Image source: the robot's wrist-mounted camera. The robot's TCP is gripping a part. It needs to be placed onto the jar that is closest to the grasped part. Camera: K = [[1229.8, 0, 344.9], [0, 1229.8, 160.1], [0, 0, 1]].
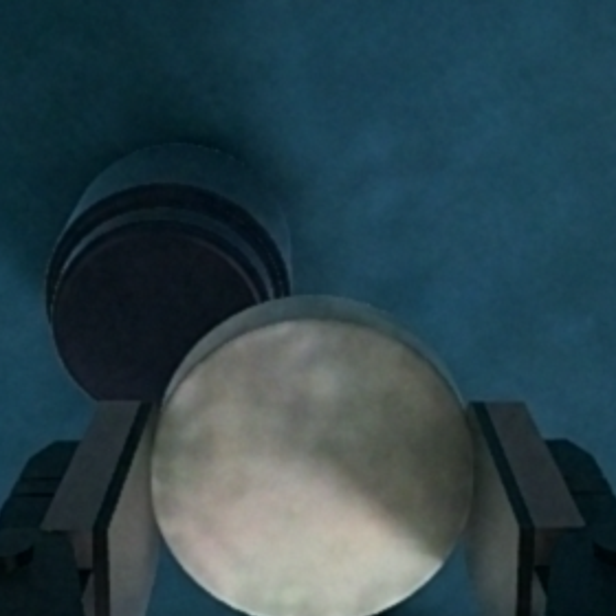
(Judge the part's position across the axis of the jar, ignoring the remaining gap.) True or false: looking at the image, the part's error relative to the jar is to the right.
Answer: True

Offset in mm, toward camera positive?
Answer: 3 mm

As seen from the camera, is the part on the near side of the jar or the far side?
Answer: near

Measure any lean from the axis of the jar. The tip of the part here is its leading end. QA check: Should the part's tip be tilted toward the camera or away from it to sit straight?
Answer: The tip should be tilted 7° toward the camera.

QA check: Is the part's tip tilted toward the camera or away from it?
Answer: The tip is tilted 7° away from the camera.

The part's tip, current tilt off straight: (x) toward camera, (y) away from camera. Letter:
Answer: y
